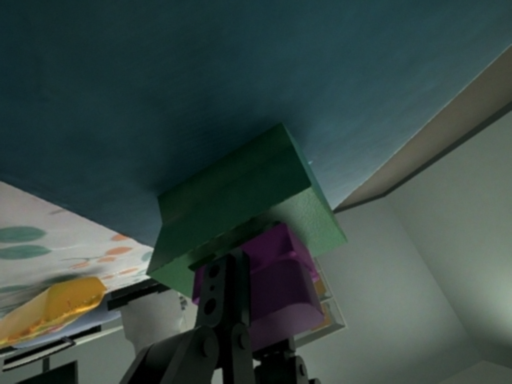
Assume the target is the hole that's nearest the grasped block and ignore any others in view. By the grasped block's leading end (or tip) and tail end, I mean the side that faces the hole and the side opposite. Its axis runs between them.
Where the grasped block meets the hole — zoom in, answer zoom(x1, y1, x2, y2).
zoom(130, 140, 340, 350)
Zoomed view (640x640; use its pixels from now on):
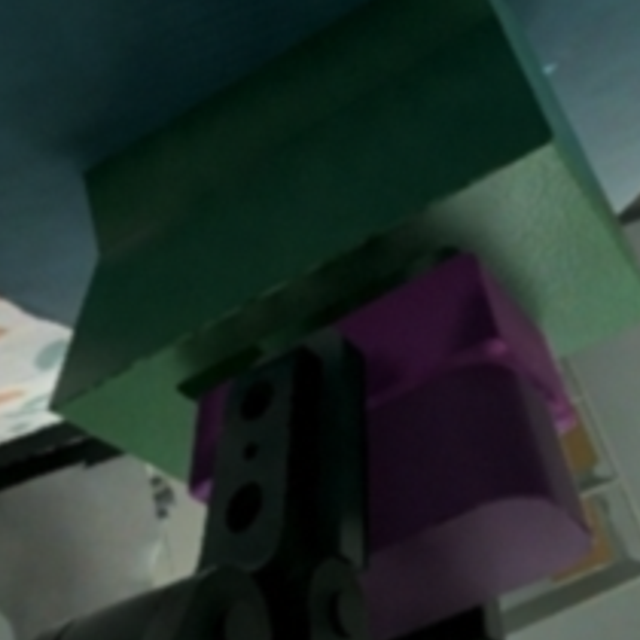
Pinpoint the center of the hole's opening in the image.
(354, 363)
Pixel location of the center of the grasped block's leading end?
(371, 369)
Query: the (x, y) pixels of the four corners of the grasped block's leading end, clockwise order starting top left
(192, 399), (469, 247), (549, 339), (295, 464)
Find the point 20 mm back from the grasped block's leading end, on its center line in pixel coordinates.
(383, 464)
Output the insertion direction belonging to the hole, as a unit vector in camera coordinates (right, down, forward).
[-0.08, -0.61, 0.79]
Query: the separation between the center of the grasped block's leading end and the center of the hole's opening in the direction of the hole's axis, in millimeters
2
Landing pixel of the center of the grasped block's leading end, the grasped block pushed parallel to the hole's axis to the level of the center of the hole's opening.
(371, 359)
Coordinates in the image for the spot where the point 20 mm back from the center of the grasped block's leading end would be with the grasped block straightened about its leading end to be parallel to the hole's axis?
(379, 465)
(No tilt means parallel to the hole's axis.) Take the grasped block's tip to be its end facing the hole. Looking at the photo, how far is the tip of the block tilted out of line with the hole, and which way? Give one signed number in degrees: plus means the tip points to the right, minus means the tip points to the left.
-2°
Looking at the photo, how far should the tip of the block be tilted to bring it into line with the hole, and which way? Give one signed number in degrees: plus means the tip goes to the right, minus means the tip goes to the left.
2°
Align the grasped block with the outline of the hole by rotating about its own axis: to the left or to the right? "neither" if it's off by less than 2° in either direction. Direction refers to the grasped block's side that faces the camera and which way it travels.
neither
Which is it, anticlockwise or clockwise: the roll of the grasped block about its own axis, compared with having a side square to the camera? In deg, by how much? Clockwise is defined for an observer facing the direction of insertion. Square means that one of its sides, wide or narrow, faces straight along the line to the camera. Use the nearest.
30° anticlockwise
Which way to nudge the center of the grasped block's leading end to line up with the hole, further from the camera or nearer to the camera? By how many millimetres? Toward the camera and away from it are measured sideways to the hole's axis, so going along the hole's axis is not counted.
1 mm further
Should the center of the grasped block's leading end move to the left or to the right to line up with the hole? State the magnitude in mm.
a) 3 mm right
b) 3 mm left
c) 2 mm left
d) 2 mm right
b
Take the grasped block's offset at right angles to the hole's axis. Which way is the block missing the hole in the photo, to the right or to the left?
It's missing it to the right.
